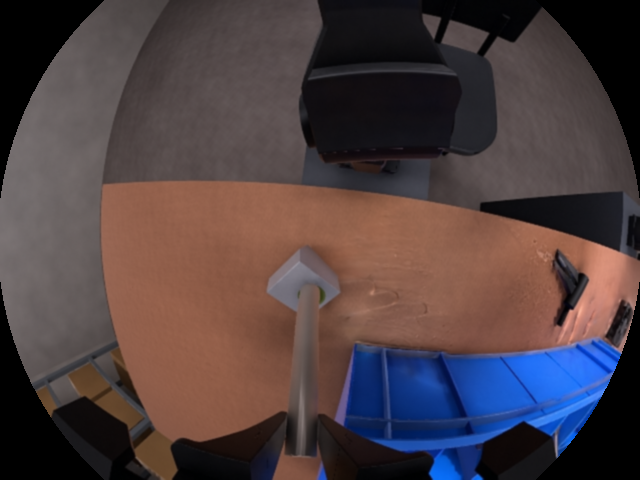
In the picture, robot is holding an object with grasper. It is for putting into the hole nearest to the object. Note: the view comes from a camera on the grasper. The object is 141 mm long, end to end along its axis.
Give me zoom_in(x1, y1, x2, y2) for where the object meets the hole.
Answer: zoom_in(240, 230, 360, 350)
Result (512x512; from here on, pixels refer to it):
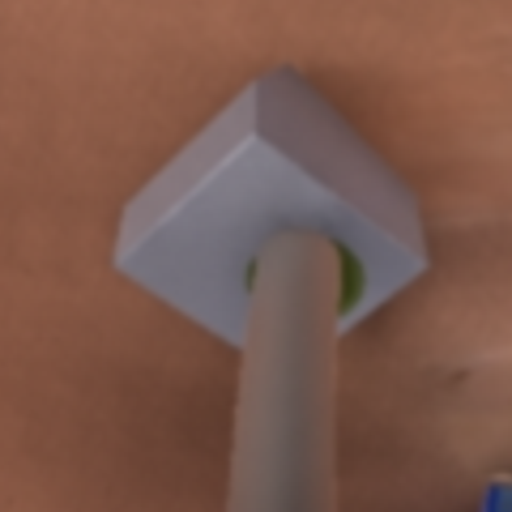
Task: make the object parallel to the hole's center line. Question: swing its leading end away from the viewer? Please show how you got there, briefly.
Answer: If it were straight, the object would be seen about 39° from end-on
It's seen about 45° from end-on
Its back end leans 45 - 39 = 6° away from the viewer, so its leading end points toward the viewer
Final answer: Yes
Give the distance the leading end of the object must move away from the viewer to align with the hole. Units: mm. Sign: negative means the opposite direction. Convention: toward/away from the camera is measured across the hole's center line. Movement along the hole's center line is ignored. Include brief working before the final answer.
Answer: Leading end at (299, 255), hole at (305, 282)
Gap along the axis ≈ 7.6 mm
Pushed straight in, it lands at (298, 233)
Its miss has a component of 49.2 px toward the viewer
Scale that way ≈ 3.4 px/mm
Offset = 49.2 / 3.4 = 14.5 mm
Final answer: 14.5
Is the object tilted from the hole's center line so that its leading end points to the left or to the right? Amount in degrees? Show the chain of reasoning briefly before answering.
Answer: Leading end at (299, 255)
50 mm back along its center line: (286, 449)
If it were straight, that would be at (307, 430)
The difference has a component of 22.2 px to the left
At about 5.65 px/mm, that's 22.2 / 5.65 = 3.9 mm
Its back end leans asin(3.9 / 50) = 4° that way, so its leading end points to the right
Final answer: Right, 4 deg
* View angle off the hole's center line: 41 deg
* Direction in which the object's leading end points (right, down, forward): [0.01, -0.54, 0.84]
